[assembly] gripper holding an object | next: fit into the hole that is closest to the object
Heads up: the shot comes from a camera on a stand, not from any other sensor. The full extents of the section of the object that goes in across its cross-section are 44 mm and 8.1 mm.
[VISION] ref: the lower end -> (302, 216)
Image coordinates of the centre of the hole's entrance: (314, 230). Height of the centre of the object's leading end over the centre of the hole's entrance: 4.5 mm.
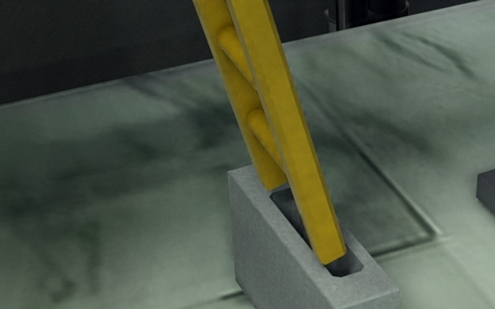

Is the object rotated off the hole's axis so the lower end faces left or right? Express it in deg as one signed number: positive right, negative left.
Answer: +12
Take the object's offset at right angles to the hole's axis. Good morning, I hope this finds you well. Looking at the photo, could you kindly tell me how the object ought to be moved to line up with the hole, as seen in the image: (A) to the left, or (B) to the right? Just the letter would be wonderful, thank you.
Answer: B
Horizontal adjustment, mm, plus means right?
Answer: 3.5 mm
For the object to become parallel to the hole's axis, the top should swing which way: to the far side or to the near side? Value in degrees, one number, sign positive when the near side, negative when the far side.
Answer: -10
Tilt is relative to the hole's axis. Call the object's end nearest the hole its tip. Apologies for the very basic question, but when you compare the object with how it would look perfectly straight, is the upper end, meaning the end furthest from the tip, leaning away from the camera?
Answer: No
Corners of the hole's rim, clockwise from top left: (266, 194), (296, 185), (367, 269), (335, 279)
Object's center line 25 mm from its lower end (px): (280, 153)
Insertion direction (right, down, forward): [0.03, 0.82, 0.57]
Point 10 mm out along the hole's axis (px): (313, 201)
